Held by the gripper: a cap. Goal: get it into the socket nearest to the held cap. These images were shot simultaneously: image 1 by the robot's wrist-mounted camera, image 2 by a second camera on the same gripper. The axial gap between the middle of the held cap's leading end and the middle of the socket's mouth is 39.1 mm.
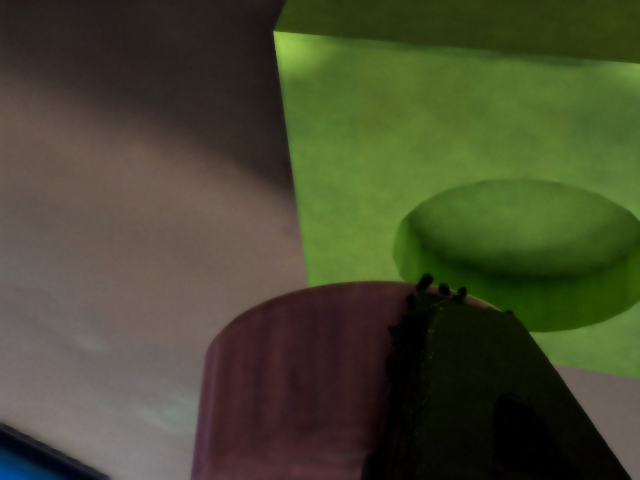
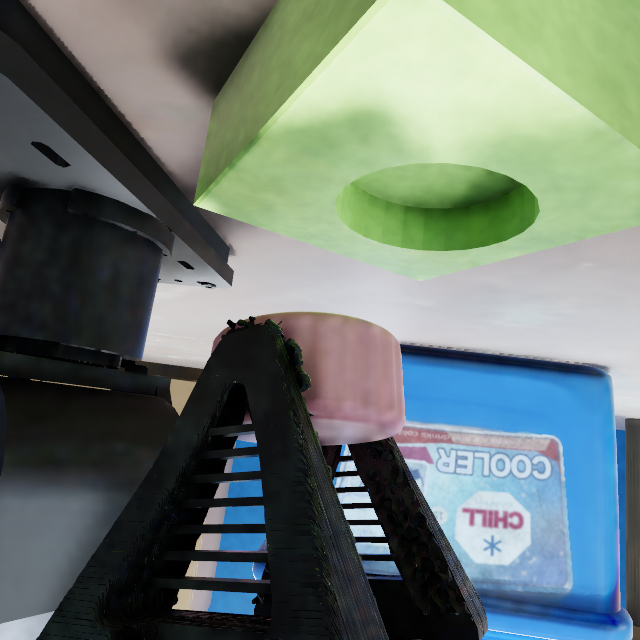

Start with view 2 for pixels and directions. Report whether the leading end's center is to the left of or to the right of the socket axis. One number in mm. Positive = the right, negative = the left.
-31.4
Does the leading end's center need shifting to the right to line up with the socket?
Yes
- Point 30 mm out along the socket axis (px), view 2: (423, 318)
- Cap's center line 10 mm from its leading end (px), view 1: (369, 418)
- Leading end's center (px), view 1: (366, 361)
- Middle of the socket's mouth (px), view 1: (518, 265)
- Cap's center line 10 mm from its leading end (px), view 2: (306, 377)
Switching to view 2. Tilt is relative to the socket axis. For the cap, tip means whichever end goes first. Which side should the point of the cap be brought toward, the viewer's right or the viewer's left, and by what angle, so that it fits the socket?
The viewer's right, 7.5°
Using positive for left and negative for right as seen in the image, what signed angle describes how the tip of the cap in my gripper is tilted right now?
7.5°
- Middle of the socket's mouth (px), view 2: (431, 215)
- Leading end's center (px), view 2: (307, 344)
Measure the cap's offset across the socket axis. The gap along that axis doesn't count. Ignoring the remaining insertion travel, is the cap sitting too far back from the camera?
Yes.
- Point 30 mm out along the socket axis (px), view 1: (509, 392)
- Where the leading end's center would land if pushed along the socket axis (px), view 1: (402, 188)
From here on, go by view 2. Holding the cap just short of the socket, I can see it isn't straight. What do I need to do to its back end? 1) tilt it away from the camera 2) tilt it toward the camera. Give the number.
1
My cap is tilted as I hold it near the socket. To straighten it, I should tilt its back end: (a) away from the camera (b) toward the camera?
a
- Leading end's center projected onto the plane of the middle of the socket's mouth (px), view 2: (323, 219)
